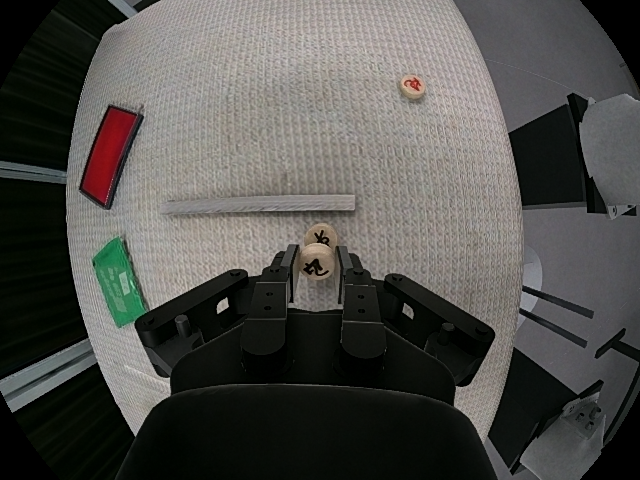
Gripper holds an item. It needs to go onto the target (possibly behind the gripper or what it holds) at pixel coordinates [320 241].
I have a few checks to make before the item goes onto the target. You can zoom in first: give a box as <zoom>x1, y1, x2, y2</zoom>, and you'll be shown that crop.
<zoom>280, 200, 390, 310</zoom>
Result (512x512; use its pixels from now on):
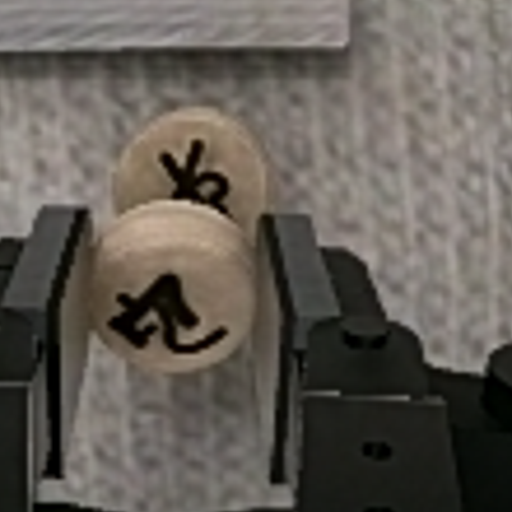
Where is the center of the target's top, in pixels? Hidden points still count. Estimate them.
x=190, y=193
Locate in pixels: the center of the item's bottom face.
x=173, y=265
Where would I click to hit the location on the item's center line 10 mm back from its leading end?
x=172, y=307
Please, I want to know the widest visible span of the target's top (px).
154 px
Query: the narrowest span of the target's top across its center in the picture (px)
151 px
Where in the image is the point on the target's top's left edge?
x=113, y=192
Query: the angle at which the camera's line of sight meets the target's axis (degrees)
5 degrees
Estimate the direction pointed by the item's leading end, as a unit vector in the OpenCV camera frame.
[0.00, -0.53, 0.85]
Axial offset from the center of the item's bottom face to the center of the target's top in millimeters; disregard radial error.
Unclear when looking along the axis: probably 0 to 16 mm. A side view would settle it.
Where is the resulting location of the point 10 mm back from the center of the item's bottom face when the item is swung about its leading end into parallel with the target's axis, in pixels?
x=167, y=274
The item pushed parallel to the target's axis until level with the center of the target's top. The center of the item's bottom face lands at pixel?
x=177, y=256
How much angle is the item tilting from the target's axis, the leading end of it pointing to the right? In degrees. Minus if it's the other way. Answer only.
-3
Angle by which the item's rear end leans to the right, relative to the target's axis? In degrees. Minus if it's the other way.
3
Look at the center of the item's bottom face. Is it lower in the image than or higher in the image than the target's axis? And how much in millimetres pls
Lower, 9.8 mm
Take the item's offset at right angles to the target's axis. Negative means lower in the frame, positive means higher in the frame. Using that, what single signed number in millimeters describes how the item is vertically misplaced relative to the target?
-9.8 mm
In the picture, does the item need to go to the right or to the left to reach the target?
It needs to go to the right.
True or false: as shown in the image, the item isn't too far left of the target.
False
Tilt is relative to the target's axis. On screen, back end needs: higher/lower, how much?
Higher, 28°
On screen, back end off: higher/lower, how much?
Lower, 28°
